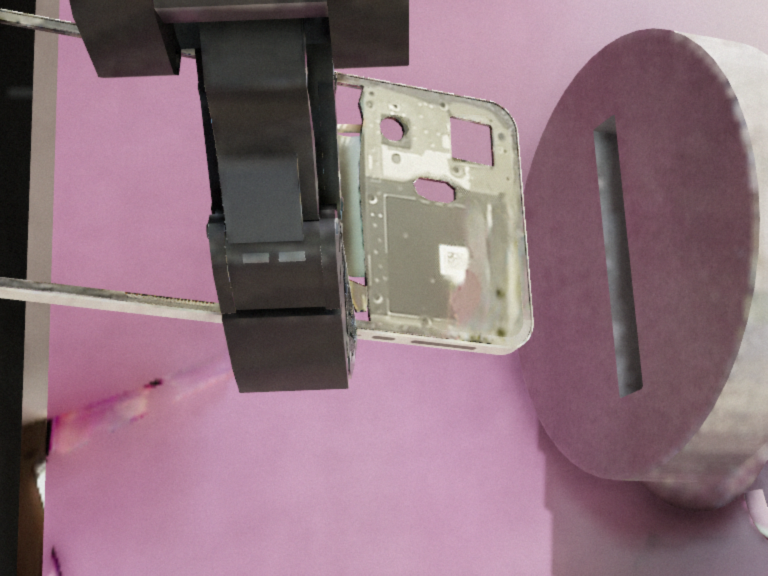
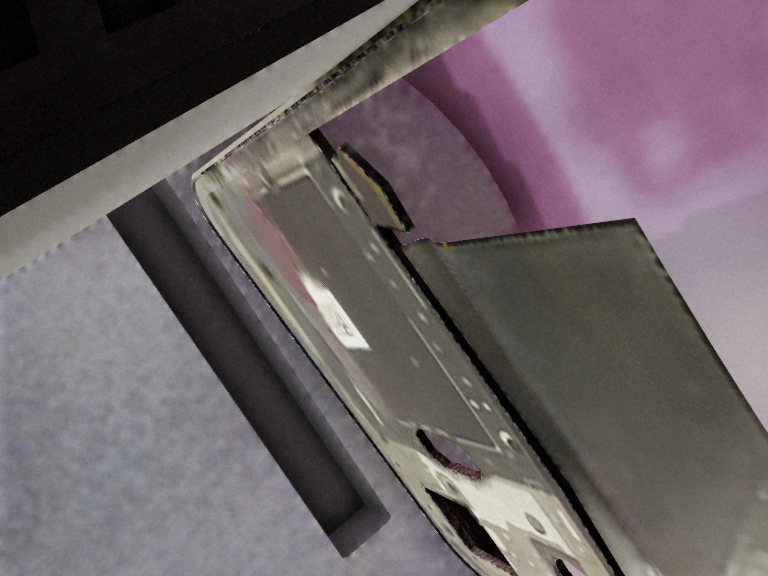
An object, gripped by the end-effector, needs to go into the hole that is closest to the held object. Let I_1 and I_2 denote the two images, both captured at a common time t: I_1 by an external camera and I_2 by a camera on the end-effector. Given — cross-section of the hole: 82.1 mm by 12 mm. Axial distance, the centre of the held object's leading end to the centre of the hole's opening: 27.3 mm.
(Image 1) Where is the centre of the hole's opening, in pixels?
(617, 253)
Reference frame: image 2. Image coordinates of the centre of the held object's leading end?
(348, 381)
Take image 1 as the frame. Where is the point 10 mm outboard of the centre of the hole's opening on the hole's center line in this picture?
(586, 250)
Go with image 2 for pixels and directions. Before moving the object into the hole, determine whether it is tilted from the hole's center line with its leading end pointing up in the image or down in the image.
Up
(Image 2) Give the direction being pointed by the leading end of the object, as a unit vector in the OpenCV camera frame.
[-0.42, 0.02, 0.91]
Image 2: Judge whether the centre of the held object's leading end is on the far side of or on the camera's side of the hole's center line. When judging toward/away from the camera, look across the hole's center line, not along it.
Far side
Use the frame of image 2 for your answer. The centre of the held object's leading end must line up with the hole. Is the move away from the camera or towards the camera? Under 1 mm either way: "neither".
Towards
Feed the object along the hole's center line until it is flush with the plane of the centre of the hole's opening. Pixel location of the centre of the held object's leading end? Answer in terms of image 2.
(295, 373)
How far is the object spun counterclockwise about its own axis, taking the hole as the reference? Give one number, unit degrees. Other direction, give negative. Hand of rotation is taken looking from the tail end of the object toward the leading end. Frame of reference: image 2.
+4
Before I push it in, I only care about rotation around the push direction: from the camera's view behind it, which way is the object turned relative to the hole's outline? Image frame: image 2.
Counterclockwise
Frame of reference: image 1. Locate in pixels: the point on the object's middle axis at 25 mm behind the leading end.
(441, 215)
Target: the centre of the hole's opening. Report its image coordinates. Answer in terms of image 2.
(247, 361)
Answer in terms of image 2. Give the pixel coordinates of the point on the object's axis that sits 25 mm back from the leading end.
(424, 397)
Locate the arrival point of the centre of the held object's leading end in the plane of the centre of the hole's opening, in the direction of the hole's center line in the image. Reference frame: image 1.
(604, 237)
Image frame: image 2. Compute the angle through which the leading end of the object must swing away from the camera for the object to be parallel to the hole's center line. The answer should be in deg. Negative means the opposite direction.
+1
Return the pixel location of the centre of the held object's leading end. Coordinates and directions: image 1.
(521, 228)
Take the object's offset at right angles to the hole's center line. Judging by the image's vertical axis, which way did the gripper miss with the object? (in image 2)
Down
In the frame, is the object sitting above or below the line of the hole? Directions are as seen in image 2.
Below
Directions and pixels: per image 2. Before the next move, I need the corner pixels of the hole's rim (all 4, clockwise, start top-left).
(83, 182), (144, 147), (392, 518), (343, 560)
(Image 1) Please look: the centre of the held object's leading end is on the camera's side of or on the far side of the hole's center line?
Far side
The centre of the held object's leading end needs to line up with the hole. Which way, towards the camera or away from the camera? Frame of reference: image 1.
Towards
